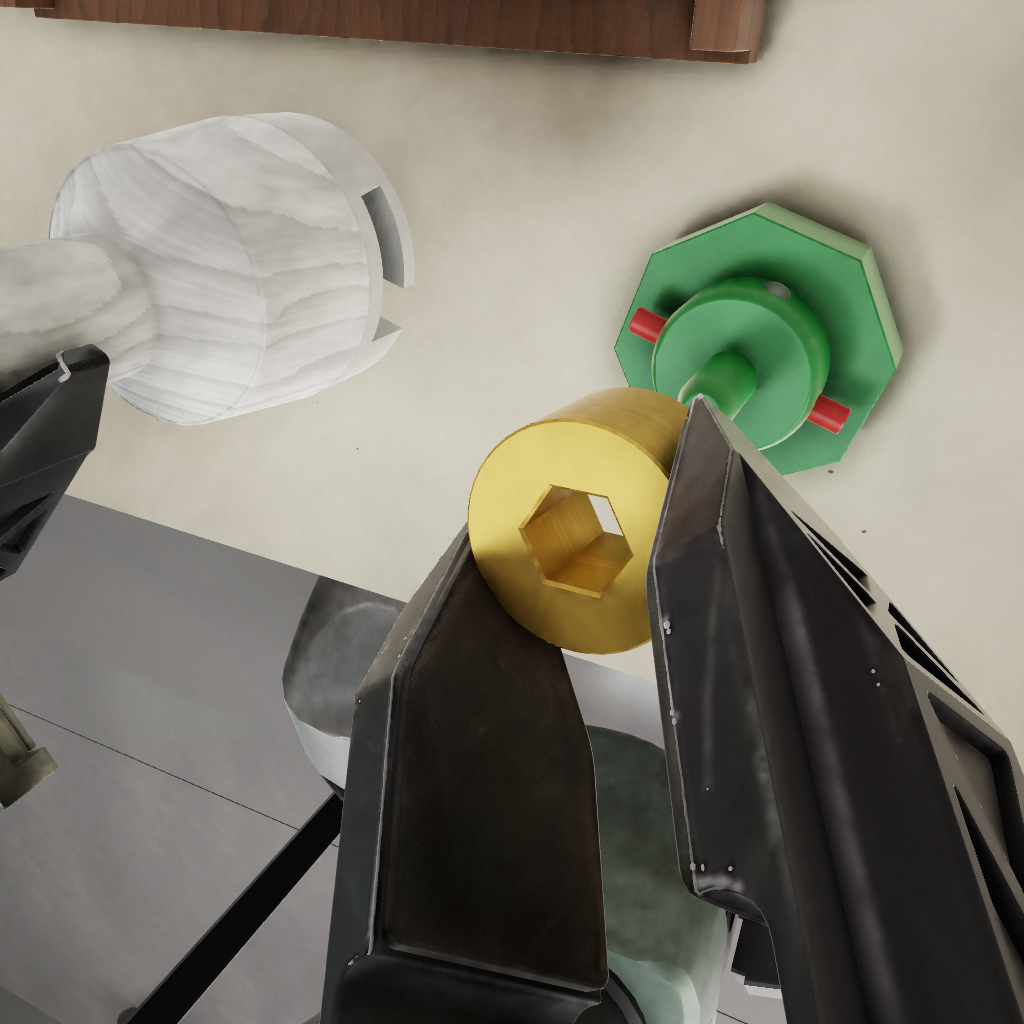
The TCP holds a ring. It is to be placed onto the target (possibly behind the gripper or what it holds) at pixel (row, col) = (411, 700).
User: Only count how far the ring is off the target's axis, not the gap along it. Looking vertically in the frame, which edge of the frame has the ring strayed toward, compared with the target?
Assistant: The top edge
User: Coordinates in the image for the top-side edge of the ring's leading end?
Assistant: (644, 388)
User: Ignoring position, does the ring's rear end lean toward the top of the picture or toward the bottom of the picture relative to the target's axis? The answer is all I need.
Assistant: Up
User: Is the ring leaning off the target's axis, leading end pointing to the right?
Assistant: Yes
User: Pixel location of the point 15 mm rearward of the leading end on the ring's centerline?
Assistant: (581, 535)
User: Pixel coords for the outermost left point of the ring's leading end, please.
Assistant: (534, 473)
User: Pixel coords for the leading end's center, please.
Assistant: (632, 494)
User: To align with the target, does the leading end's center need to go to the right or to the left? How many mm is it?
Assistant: Left, 1.0 mm
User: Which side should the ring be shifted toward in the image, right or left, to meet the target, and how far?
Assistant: Left, 1.0 mm
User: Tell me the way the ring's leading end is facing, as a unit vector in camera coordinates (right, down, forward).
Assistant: [0.46, -0.30, 0.83]
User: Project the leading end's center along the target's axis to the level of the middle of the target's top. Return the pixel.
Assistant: (708, 404)
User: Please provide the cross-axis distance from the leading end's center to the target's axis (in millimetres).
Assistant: 1.7 mm
